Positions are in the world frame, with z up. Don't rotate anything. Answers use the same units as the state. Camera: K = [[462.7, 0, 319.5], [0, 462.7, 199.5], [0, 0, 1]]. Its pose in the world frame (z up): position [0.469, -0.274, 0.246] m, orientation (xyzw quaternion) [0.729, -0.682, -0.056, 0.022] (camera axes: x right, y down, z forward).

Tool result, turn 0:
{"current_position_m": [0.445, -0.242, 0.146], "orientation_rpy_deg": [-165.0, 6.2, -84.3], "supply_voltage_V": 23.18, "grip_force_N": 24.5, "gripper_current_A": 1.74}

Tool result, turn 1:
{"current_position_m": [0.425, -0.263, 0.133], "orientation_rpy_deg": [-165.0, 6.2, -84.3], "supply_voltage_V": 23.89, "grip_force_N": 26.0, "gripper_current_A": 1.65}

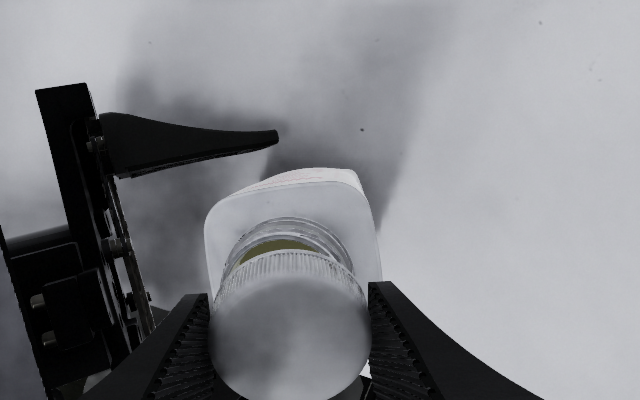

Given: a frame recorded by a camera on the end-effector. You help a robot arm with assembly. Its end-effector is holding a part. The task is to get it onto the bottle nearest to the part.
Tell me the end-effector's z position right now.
0.133
